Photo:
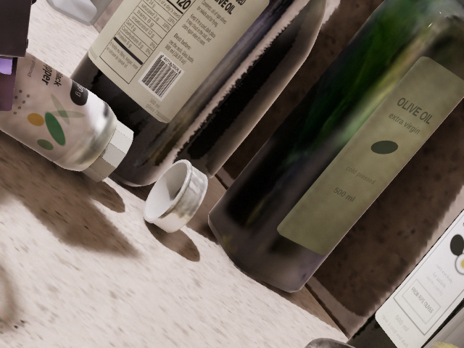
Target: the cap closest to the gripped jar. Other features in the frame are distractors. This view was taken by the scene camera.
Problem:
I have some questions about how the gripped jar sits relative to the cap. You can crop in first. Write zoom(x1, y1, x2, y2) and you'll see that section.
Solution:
zoom(0, 10, 280, 290)
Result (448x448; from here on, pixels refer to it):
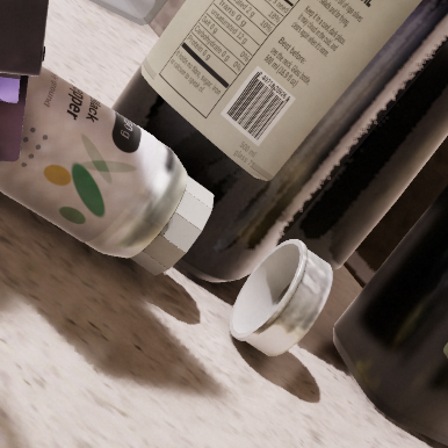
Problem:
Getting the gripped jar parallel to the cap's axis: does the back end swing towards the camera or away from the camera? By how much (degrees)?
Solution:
Towards, 1°
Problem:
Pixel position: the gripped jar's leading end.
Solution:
[181, 232]
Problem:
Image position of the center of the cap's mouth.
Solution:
[266, 288]
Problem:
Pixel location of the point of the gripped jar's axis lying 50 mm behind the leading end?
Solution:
[71, 153]
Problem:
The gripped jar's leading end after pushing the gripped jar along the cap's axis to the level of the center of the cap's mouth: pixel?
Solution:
[262, 290]
